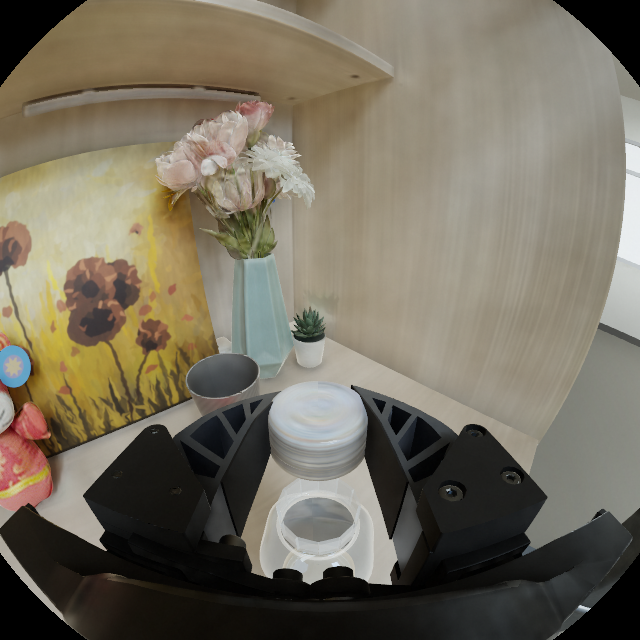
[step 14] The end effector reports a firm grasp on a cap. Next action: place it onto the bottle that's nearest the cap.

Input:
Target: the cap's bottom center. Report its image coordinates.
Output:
(318, 443)
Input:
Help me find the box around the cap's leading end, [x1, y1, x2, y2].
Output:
[269, 413, 367, 482]
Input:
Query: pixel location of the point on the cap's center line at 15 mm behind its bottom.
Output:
(318, 417)
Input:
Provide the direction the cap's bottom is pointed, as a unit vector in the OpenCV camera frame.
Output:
[0.00, 0.94, 0.35]
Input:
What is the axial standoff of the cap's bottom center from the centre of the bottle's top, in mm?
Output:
17.1 mm
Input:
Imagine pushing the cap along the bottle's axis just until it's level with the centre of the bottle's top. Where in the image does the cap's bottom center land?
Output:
(318, 465)
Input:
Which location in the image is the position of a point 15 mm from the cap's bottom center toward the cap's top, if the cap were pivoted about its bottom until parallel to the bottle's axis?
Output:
(318, 420)
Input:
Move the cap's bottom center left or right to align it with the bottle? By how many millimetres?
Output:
Right, 0.1 mm
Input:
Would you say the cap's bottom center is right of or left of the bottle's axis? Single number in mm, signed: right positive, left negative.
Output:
-0.1
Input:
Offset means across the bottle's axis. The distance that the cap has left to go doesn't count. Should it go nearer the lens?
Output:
Yes
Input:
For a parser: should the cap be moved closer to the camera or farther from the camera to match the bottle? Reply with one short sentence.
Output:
It should be moved closer to the camera.
